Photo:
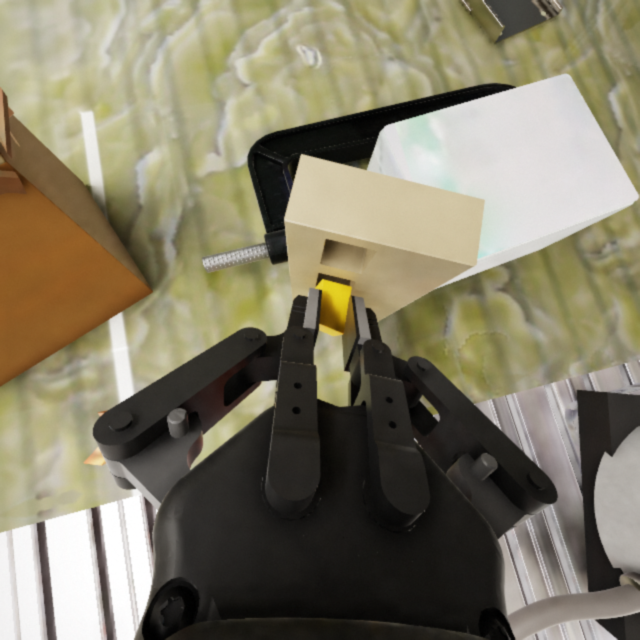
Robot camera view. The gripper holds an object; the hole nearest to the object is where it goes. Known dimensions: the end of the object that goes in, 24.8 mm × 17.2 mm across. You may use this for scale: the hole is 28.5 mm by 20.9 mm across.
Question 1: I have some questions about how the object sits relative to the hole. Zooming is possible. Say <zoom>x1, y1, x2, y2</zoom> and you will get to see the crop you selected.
<zoom>280, 250, 380, 350</zoom>
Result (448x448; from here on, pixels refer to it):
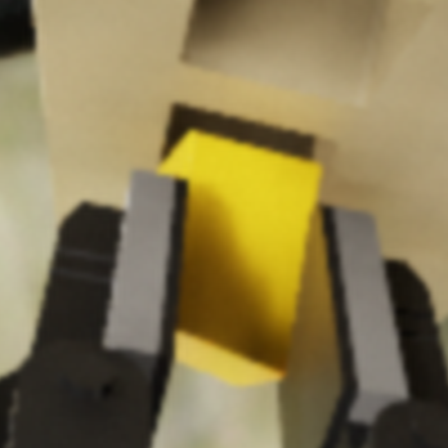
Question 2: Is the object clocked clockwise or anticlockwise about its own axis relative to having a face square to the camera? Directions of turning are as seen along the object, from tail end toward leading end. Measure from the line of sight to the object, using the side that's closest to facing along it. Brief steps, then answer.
Across its leading end, its midline runs from (172, 151) to (296, 183)
Square to the camera, that would run from (171, 155) to (298, 180)
So it's rolled about 11° clockwise
So: Clockwise
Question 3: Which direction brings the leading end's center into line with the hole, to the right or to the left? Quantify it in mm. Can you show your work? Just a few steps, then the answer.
Leading end at (235, 167), hole at (242, 155)
Gap along the axis ≈ 1.3 mm
Pushed straight in, it lands at (237, 158)
Its miss has a component of 5.0 px to the left
Scale that way ≈ 7.68 px/mm
Offset = 5.0 / 7.68 = 0.7 mm
So: Right, 0.7 mm
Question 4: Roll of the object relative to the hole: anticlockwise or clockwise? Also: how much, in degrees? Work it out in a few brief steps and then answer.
Across its leading end, its midline runs from (172, 151) to (296, 183)
Matched to the hole, that would run from (171, 154) to (298, 181)
So it's rolled about 8° clockwise
So: Clockwise, 8°
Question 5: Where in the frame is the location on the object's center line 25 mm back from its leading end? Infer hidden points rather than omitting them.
(196, 354)
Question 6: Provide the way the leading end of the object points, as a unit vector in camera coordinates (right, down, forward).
[0.20, -0.97, 0.14]
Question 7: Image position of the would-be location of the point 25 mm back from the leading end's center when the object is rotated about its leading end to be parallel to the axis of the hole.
(194, 352)
